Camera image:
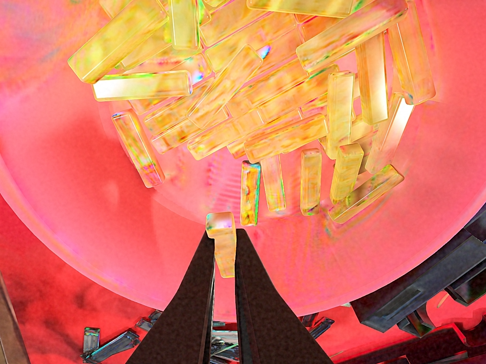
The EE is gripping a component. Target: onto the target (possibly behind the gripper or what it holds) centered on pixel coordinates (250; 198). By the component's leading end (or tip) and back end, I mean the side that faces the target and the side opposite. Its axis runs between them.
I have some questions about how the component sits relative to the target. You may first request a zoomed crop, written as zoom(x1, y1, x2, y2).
zoom(100, 140, 300, 340)
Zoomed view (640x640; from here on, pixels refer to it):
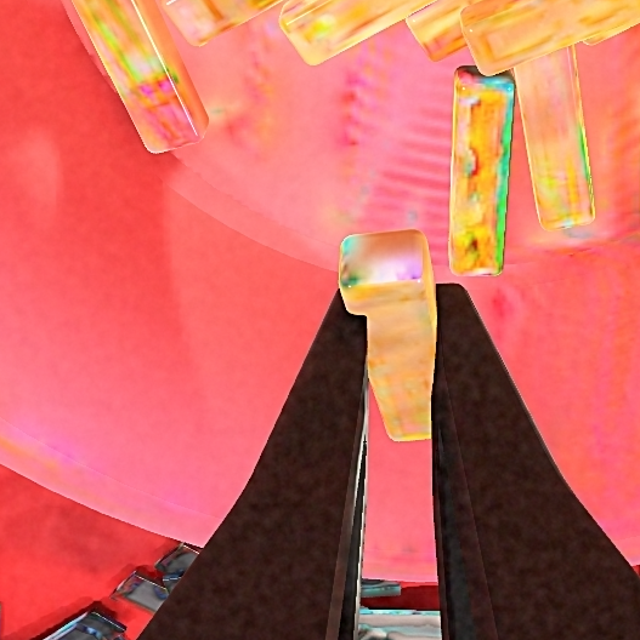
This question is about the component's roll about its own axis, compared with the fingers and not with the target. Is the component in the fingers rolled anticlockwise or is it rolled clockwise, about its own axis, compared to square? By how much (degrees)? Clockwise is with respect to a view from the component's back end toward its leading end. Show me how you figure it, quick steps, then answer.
Across its leading end, its midline runs from (366, 323) to (442, 315)
Square in the fingers, that would run from (365, 320) to (442, 318)
So it's rolled about 9° anticlockwise
Answer: 9 degrees anticlockwise
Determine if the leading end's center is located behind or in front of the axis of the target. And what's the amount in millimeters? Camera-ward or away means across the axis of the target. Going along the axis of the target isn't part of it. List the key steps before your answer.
Leading end at (404, 319), target at (482, 186)
Gap along the axis ≈ 35.5 mm
Pushed straight on, it lands at (400, 168)
Its miss has a component of 27.3 px toward the viewer
Scale that way ≈ 5.42 px/mm
Offset = 27.3 / 5.42 = 5.0 mm
Answer: 5.0 mm in front
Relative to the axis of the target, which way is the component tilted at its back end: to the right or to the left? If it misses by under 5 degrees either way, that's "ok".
ok
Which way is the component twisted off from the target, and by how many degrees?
Counterclockwise, 8°
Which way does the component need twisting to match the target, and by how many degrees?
Clockwise, 8°
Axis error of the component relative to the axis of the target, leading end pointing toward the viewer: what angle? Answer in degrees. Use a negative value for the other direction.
+17
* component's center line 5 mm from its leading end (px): (405, 356)
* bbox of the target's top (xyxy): [450, 81, 517, 280]
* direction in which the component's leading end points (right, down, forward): [-0.06, -0.72, 0.69]
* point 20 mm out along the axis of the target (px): (495, 263)
